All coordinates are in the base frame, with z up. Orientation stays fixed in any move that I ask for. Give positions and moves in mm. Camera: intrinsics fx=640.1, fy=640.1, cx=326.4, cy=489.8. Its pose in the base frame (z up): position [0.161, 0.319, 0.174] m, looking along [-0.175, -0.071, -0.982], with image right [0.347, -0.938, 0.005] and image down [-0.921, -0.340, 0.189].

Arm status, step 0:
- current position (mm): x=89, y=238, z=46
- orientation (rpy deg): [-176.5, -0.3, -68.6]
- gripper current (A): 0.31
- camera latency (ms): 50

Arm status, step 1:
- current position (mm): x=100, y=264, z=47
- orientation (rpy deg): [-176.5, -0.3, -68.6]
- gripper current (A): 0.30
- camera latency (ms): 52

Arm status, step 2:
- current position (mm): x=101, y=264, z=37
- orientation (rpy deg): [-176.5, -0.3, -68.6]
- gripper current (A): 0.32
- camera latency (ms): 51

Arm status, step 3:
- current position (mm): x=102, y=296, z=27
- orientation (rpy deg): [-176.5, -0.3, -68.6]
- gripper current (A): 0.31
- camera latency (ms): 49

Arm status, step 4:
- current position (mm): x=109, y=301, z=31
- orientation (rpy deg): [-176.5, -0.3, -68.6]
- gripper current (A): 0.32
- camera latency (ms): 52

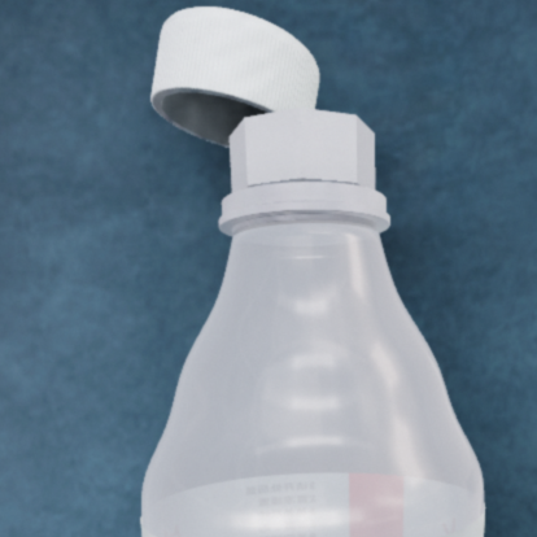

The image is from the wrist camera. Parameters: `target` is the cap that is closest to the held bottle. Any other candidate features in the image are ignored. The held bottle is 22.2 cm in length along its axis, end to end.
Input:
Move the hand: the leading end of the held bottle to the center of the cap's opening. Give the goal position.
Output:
x=110, y=317, z=18
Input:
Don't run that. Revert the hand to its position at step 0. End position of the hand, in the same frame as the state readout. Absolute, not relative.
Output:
x=89, y=238, z=46
